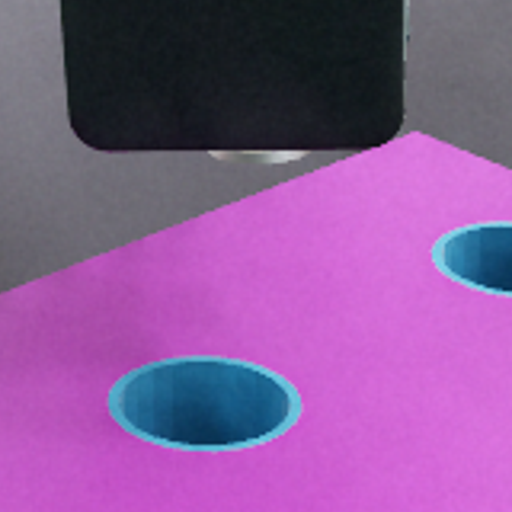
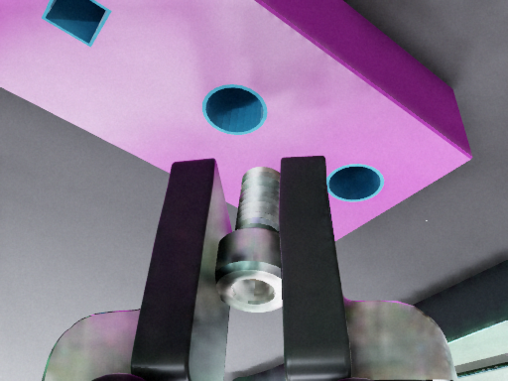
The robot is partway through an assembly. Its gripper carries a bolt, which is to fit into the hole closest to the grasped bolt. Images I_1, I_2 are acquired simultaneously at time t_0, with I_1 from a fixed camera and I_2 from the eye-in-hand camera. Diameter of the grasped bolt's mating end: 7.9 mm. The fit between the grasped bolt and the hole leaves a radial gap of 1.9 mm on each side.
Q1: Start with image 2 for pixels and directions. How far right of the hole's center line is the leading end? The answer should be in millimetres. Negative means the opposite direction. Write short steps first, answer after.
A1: Leading end at (263, 182), hole at (234, 110)
Gap along the axis ≈ 16.7 mm
Pushed straight in, it lands at (268, 121)
Its miss has a component of 34.5 px right
Scale that way ≈ 4.94 px/mm
Offset = 34.5 / 4.94 = 7.0 mm
Final answer: +7.0
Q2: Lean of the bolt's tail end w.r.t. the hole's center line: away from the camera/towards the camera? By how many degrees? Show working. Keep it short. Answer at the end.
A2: If it were straight, the bolt would be seen about 49° from end-on
It's seen about 44° from end-on
Its tail end leans 49 - 44 = 5° towards the camera, so its leading end points away from the camera
Final answer: 5° towards
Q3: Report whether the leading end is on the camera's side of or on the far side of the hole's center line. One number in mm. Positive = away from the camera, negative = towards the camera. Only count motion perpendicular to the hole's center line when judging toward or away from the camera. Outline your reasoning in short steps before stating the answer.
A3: Image 2: leading end at (263, 182), hole at (234, 110)
Image 1: leading end at (261, 141), hole at (204, 402)
Let g be the gap along the axis, d the offset away from image 2's camera, and s the offset to the right in image 2
s ≈ 7.0 mm
In image 2 it looks 12.0 mm out along the axis: 0.66 g + 0.75 d - 0.04 s = 12.0
In image 1 it looks 17.7 mm out along the axis: 0.87 g - 0.11 d + 0.47 s = 17.7
Solving: g = 16.8 mm, d = 1.6 mm
Final answer: +1.6
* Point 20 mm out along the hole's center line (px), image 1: (215, 132)
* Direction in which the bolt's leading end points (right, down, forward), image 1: [0.03, 0.94, 0.33]
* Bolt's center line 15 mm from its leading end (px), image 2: (257, 247)
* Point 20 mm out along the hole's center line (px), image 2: (223, 185)
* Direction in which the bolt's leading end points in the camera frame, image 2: [0.08, -0.71, 0.70]
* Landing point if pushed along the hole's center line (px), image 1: (252, 358)
